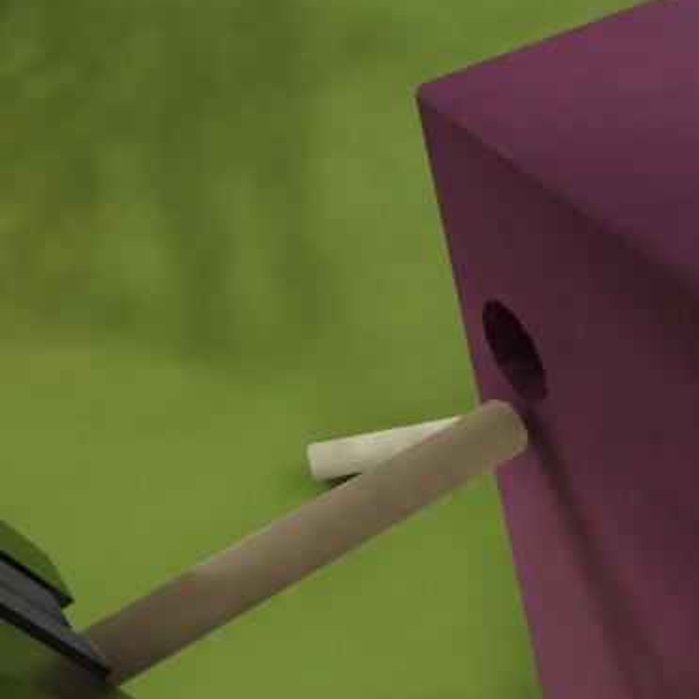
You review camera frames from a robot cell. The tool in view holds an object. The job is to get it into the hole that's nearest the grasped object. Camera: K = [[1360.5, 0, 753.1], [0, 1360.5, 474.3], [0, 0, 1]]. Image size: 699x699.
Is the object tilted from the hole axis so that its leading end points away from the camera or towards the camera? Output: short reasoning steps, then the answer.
Leading end at (515, 421)
20 mm back along its center line: (256, 569)
If it were straight, that would be at (251, 556)
The difference has a component of 3.5 px away from the camera
At about 2.25 px/mm, that's 3.5 / 2.25 = 1.6 mm
Its tail end leans asin(1.6 / 20) = 5° that way, so its leading end points towards the camera
Answer: Towards
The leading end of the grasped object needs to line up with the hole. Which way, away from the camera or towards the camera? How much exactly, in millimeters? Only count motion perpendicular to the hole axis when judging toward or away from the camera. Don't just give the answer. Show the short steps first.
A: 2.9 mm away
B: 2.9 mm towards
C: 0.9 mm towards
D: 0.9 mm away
Leading end at (515, 421), hole at (514, 353)
Gap along the axis ≈ 1.2 mm
Pushed straight in, it lands at (529, 413)
Its miss has a component of 14.3 px away from the camera
Scale that way ≈ 4.99 px/mm
Offset = 14.3 / 4.99 = 2.9 mm
Answer: B
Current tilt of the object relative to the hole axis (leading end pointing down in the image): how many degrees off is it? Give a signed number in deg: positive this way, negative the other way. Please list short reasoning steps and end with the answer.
Leading end at (515, 421)
20 mm back along its center line: (256, 569)
If it were straight, that would be at (251, 556)
The difference has a component of 14.1 px down in the image
At about 15.52 px/mm, that's 14.1 / 15.52 = 0.9 mm
Its tail end leans asin(0.9 / 20) = 3° that way, so its leading end points up in the image
Answer: -3
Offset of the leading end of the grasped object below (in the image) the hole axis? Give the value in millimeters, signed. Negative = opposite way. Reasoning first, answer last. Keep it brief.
Leading end at (515, 421), hole at (514, 353)
Gap along the axis ≈ 1.2 mm
Pushed straight in, it lands at (529, 413)
Its miss has a component of 60.7 px down in the image
Scale that way ≈ 14.37 px/mm
Offset = 60.7 / 14.37 = 4.2 mm
Answer: 4.2
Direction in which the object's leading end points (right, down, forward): [0.78, -0.50, 0.38]
